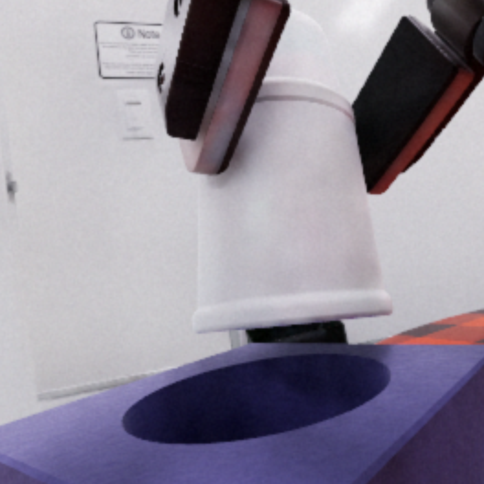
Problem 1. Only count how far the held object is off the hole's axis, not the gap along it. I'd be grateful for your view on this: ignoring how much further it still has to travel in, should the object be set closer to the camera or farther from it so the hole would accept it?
closer
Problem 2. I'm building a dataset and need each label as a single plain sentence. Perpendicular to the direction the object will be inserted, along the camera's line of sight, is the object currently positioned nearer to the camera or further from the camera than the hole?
It is positioned further from the camera.
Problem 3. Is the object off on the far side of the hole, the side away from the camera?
Yes
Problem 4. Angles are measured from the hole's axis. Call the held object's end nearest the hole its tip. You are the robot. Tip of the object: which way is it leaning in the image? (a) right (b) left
b
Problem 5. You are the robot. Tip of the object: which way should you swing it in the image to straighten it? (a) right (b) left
a
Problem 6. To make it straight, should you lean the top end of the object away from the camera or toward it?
toward
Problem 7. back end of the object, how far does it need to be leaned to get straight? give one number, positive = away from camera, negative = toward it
-8°
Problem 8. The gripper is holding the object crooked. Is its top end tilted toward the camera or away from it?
away
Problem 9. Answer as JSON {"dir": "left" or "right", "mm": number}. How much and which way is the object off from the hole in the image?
{"dir": "right", "mm": 7.9}
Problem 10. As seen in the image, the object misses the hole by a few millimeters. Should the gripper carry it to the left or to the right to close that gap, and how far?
To the left, 7.9 mm
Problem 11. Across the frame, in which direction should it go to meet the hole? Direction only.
left
